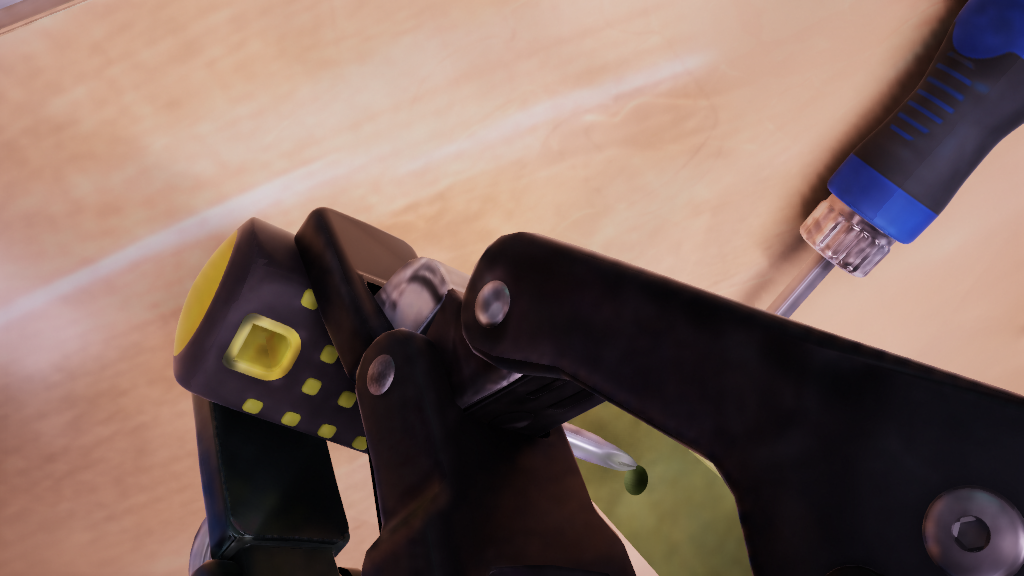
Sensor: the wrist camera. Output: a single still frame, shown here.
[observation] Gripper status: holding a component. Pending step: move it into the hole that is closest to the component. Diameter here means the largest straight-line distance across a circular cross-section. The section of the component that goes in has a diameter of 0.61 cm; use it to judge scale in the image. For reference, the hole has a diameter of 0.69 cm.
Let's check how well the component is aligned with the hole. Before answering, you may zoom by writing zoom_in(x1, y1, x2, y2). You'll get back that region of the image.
zoom_in(560, 420, 670, 530)
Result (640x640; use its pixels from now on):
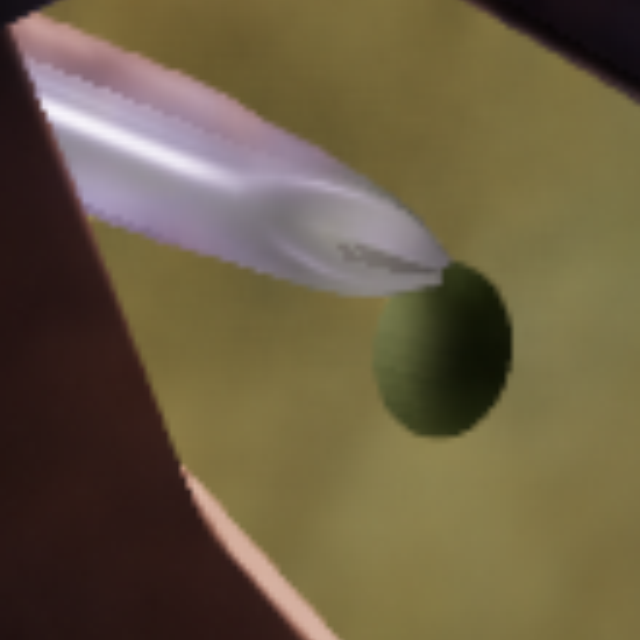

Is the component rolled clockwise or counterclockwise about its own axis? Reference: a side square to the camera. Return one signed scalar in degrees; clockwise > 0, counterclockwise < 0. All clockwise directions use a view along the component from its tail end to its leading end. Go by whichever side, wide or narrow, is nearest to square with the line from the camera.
7

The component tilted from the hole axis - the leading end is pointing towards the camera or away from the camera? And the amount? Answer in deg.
towards, 9°

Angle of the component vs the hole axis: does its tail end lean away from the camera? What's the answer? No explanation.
yes

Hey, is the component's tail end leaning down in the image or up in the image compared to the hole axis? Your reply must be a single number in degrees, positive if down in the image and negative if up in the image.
-5

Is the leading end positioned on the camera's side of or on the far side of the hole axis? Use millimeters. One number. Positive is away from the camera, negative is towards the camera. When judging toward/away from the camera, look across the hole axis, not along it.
-0.3
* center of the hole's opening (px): x=441, y=349
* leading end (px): x=436, y=266
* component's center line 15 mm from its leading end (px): x=150, y=150
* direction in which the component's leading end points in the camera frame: [0.79, 0.40, 0.45]
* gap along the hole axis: 1.7 mm
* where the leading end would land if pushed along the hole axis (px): x=463, y=273
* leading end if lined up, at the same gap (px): x=414, y=342
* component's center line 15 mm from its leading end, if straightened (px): x=182, y=197
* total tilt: 10°
